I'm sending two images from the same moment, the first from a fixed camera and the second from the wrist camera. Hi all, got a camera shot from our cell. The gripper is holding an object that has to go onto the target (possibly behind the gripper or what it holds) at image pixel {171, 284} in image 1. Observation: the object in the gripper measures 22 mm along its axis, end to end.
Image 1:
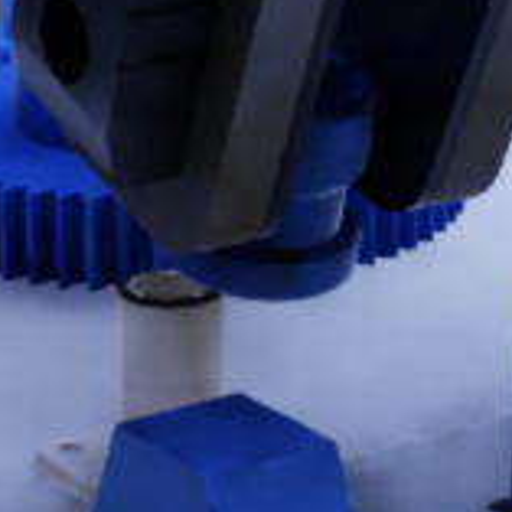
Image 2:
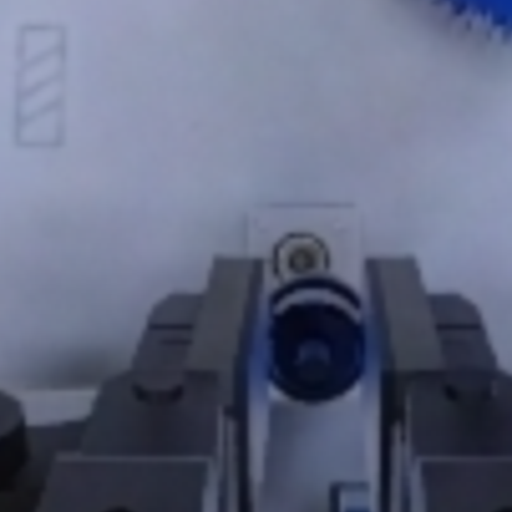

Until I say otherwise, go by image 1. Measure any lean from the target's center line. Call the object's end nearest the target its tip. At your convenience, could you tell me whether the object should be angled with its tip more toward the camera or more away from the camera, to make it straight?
Toward
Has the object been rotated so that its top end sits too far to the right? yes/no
yes
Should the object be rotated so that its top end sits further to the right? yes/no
no
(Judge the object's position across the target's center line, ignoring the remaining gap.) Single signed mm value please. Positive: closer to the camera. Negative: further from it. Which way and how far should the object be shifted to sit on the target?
-5.9
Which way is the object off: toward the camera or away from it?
Toward the camera, 5.9 mm.
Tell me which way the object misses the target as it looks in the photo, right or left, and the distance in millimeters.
Right, 6.5 millimeters
